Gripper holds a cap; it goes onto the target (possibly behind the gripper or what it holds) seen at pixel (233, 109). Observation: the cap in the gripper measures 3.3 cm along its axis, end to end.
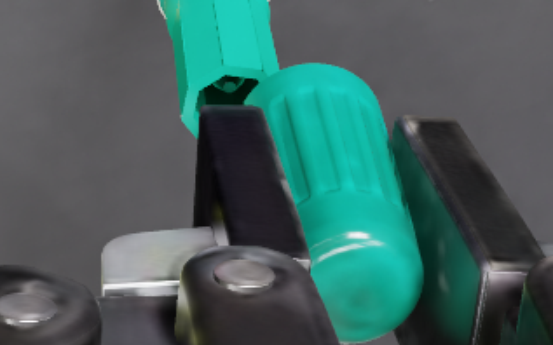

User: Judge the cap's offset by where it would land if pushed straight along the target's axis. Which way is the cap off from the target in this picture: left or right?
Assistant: right

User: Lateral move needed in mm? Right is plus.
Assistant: -8.3 mm

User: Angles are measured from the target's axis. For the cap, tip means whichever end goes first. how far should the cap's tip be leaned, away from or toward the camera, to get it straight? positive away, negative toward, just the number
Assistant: -3°

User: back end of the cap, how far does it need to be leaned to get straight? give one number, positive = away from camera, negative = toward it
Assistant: +3°
